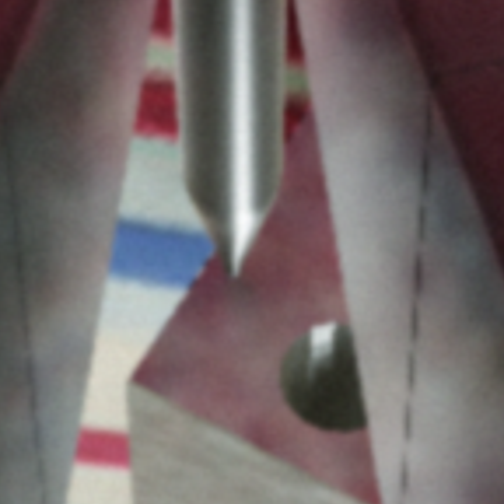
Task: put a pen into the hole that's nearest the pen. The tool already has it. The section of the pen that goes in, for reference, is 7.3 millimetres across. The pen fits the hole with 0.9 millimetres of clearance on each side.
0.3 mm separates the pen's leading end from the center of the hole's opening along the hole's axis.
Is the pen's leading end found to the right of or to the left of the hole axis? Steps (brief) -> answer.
Leading end at [233, 272], hole at [340, 377]
Gap along the axis ≈ 0.3 mm
Pushed straight in, it lands at [233, 275]
Its miss has a component of 112.2 px to the left
Scale that way ≈ 13.13 px/mm
Offset = 112.2 / 13.13 = 8.5 mm
Final answer: left

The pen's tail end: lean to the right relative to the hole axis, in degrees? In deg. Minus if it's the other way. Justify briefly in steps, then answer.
Leading end at [233, 272]
30 mm back along its center line: [230, 65]
If it were straight, that would be at [237, 59]
The difference has a component of 6.6 px to the left
At about 14.75 px/mm, that's 6.6 / 14.75 = 0.4 mm
Its tail end leans asin(0.4 / 30) = 1° that way, so its leading end points to the right
Final answer: -1

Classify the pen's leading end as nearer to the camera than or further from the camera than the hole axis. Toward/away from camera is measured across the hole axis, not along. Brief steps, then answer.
Leading end at [233, 272], hole at [340, 377]
Gap along the axis ≈ 0.3 mm
Pushed straight in, it lands at [233, 275]
Its miss has a component of 96.2 px further from the camera
Scale that way ≈ 11.65 px/mm
Offset = 96.2 / 11.65 = 8.3 mm
Final answer: further
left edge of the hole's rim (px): [278, 373]
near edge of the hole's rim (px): [337, 432]
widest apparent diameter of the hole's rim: 122 px
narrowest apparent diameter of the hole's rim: 108 px
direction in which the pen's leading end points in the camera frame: [0.01, 0.52, 0.86]
